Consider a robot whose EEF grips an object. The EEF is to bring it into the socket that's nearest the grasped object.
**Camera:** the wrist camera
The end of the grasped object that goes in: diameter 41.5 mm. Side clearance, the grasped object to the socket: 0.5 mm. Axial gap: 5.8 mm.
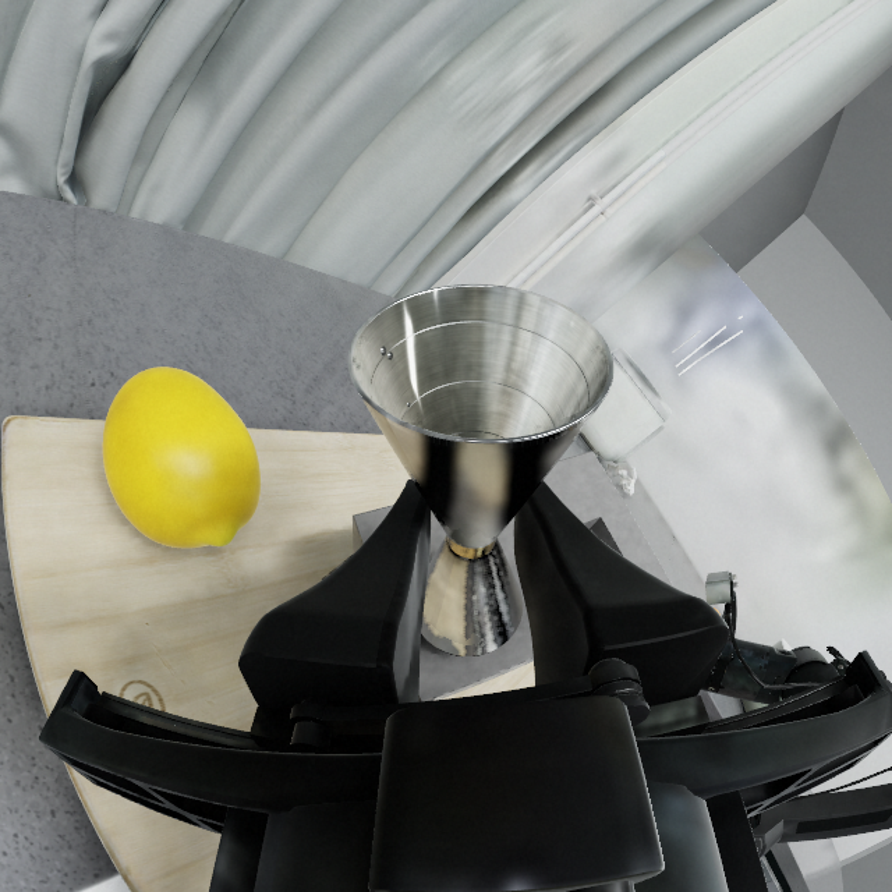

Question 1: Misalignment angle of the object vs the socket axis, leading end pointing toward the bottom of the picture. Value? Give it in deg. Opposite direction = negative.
6

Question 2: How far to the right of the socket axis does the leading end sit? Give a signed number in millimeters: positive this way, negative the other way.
-0.5

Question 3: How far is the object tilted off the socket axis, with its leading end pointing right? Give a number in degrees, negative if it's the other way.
10

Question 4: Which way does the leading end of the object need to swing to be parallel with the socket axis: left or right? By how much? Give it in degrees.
10° left

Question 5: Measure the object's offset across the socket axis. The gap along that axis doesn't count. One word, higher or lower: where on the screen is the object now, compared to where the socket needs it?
lower

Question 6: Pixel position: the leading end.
(467, 603)

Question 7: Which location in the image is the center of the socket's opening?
(465, 603)

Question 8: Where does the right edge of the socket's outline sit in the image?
(518, 604)

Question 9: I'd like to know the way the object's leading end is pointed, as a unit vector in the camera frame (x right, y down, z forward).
[0.02, 0.67, 0.74]

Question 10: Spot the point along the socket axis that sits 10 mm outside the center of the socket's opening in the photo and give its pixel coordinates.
(471, 595)

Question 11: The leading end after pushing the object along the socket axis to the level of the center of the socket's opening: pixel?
(464, 607)
